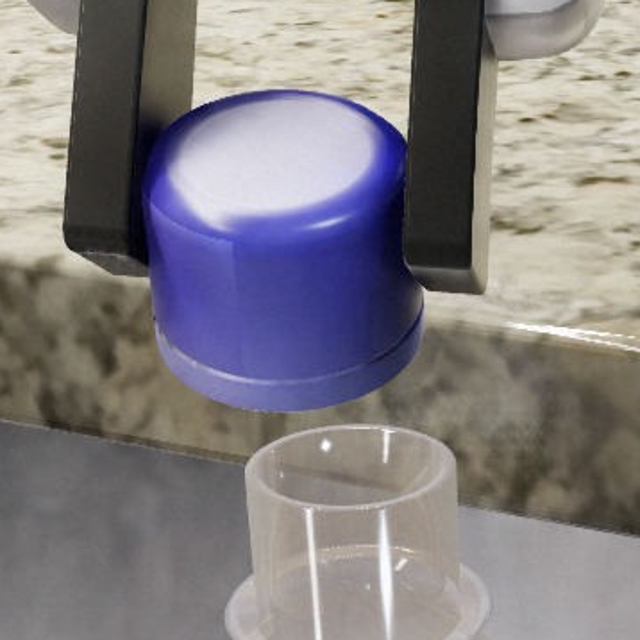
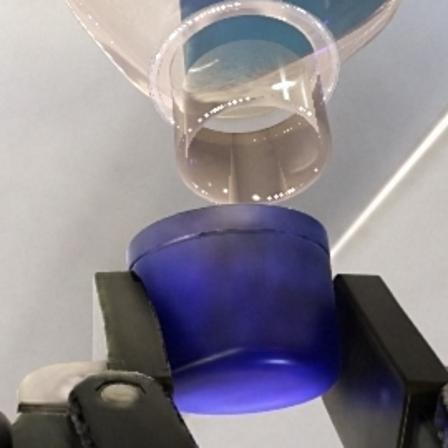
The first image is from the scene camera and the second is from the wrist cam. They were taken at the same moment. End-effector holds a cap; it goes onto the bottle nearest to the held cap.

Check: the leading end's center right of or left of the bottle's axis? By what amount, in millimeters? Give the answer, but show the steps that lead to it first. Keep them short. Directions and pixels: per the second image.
Leading end at [225, 246], bottle at [253, 155]
Gap along the axis ≈ 18.1 mm
Pushed straight on, it lands at [217, 162]
Its miss has a component of 36.6 px left
Scale that way ≈ 6.2 px/mm
Offset = 36.6 / 6.2 = 5.9 mm
Final answer: 5.9 mm left

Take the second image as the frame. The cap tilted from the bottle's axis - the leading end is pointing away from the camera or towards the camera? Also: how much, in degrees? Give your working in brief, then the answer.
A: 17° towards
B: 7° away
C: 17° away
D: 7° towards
If it were straight, the cap would be seen about 50° from end-on
It's seen about 67° from end-on
Its rear end leans 67 - 50 = 17° away from the camera, so its leading end points towards the camera
Final answer: A

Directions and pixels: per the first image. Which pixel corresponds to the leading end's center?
[291, 328]

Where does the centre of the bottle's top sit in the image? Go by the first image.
[351, 466]

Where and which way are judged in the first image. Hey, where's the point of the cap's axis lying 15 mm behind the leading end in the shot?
[282, 218]

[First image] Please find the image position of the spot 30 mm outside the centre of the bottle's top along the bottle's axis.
[336, 224]

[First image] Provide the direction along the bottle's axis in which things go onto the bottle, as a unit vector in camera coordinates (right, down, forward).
[0.01, 0.88, 0.48]

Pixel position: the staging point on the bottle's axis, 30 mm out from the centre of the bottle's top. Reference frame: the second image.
[272, 300]

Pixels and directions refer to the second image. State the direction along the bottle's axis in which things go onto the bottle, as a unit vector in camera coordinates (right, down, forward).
[0.02, -0.77, 0.63]

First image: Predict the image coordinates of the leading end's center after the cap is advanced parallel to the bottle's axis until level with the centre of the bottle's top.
[301, 471]
